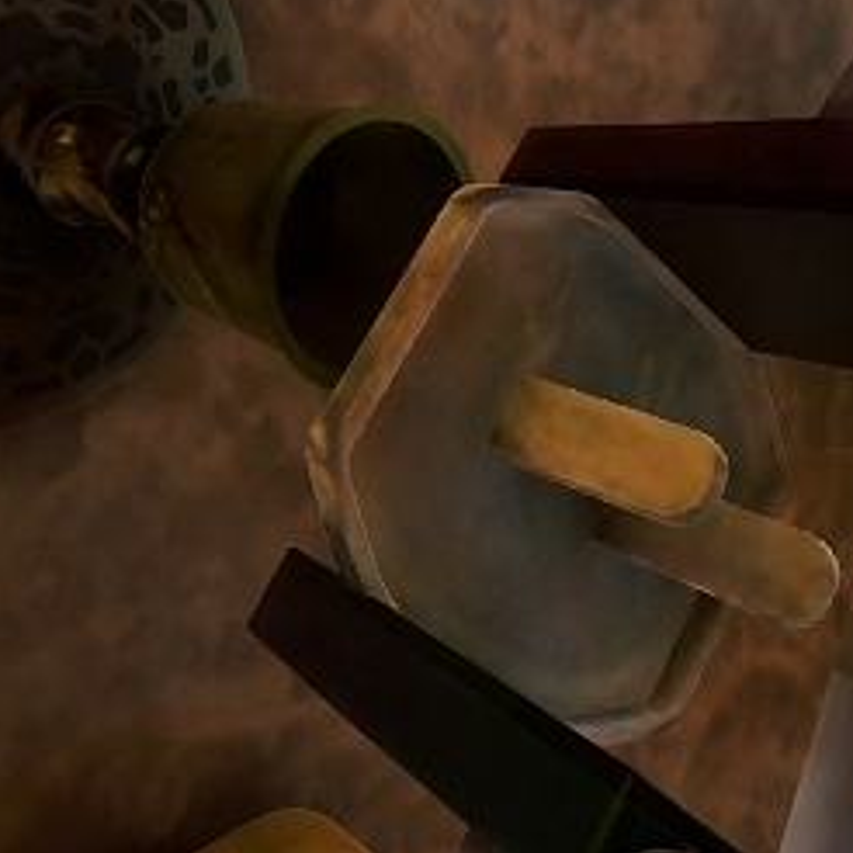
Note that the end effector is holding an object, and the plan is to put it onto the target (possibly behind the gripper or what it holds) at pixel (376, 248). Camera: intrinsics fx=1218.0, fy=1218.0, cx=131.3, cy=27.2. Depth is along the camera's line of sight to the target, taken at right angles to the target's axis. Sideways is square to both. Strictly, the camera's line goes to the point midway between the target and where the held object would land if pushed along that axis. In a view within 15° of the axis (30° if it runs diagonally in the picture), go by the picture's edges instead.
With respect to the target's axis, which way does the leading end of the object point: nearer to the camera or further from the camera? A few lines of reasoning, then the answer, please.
Leading end at [549, 455]
10 mm back along its center line: [655, 497]
If it were straight, that would be at [666, 506]
The difference has a component of 11.5 px nearer to the camera
At about 8.76 px/mm, that's 11.5 / 8.76 = 1.3 mm
Its back end leans asin(1.3 / 10) = 7° that way, so its leading end points further from the camera
Answer: further
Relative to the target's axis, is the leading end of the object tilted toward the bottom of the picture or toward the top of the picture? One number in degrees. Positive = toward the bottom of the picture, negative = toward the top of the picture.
2
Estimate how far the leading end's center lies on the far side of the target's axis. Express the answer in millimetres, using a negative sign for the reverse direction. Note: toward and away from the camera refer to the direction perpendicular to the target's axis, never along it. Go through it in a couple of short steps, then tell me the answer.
Leading end at [549, 455], target at [376, 248]
Gap along the axis ≈ 30.1 mm
Pushed straight on, it lands at [298, 347]
Its miss has a component of 44.5 px nearer to the camera
Scale that way ≈ 7.6 px/mm
Offset = 44.5 / 7.6 = 5.9 mm
Answer: -5.9
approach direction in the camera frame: [-0.51, -0.05, 0.86]
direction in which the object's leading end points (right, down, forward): [-0.42, 0.04, 0.91]
